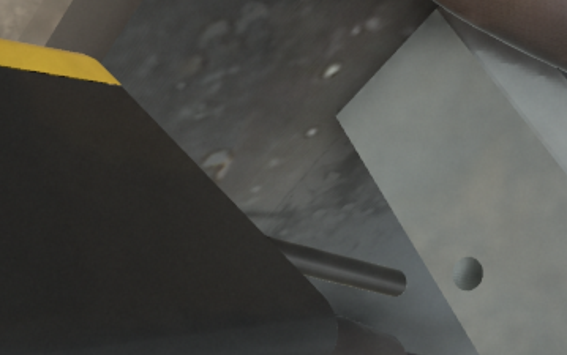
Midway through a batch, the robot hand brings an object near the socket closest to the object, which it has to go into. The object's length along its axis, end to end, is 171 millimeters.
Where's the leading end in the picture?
(397, 283)
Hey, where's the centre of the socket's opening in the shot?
(467, 273)
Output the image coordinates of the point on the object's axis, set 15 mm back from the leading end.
(338, 267)
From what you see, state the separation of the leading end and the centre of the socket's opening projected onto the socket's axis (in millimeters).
12
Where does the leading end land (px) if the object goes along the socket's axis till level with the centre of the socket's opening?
(441, 292)
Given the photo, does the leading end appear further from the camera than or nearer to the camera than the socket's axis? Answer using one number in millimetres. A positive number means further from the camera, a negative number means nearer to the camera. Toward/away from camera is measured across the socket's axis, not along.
5
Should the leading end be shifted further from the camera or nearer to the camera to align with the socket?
nearer
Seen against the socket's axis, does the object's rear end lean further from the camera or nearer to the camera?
nearer
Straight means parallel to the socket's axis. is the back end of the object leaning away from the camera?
no
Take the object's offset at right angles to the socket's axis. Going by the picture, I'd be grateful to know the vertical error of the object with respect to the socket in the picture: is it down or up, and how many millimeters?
Down, 4 mm
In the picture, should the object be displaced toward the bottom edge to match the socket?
No
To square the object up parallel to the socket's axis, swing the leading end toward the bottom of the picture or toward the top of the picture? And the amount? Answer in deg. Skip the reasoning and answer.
3° up
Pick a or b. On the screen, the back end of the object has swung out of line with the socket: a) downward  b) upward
b
